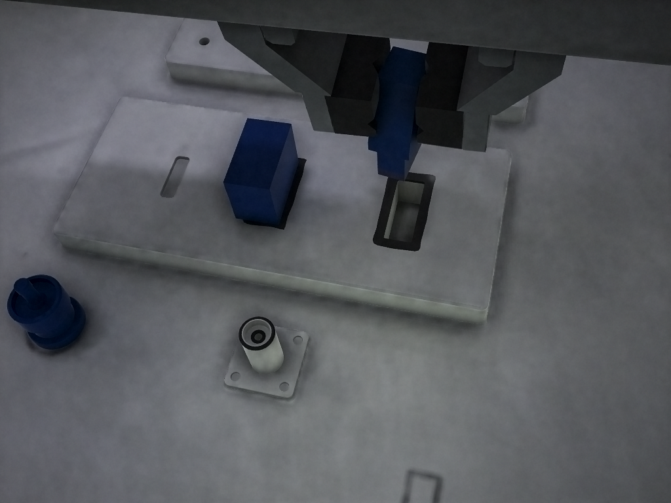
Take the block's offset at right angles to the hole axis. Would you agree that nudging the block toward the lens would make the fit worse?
No
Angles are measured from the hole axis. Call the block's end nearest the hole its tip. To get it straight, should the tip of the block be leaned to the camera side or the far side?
Lean it 2° to the far side.
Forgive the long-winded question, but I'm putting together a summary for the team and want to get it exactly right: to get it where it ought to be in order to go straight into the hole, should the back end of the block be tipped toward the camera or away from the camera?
Toward
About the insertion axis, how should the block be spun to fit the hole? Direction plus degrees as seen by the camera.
CCW 9°
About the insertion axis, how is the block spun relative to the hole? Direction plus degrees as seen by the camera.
CW 9°
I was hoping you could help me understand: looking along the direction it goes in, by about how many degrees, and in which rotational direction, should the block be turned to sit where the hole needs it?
9° counterclockwise
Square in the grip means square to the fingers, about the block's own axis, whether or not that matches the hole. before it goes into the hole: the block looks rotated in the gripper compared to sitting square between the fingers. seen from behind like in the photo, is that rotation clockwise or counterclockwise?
clockwise
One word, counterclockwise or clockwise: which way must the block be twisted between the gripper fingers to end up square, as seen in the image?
counterclockwise
